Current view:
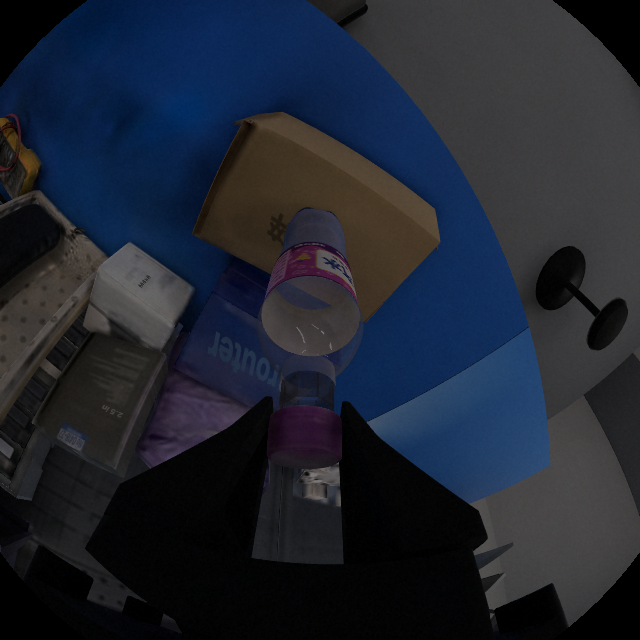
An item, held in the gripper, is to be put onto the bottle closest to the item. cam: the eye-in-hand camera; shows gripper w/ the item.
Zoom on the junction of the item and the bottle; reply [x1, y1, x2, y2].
[250, 350, 370, 470]
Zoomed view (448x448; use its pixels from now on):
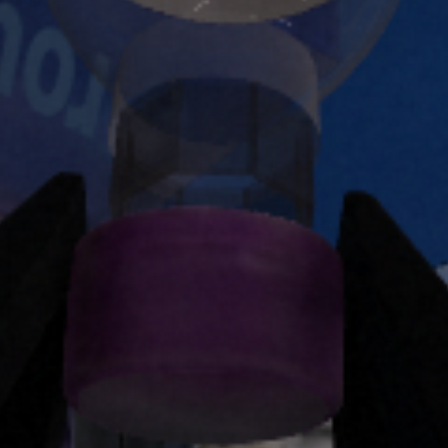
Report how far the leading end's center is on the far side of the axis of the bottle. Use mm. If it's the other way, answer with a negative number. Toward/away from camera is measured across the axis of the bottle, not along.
0
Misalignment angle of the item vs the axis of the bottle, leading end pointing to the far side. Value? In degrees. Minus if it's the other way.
-6
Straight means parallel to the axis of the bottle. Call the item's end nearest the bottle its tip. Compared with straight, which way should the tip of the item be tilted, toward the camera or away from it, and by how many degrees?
Away from the camera, 6°
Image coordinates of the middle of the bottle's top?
[211, 226]
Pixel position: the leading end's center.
[207, 268]
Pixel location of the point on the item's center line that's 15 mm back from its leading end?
[202, 394]
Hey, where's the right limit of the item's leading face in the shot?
[342, 272]
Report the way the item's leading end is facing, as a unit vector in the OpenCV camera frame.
[0.01, -0.68, 0.73]
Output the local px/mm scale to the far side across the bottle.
4.7
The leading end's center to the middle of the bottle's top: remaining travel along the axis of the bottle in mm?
6 mm
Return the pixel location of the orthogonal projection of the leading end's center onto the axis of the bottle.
[210, 270]
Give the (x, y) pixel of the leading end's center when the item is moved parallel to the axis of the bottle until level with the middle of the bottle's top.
[209, 225]
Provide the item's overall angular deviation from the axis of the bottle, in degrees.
6°
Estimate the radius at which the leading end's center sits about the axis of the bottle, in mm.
0 mm
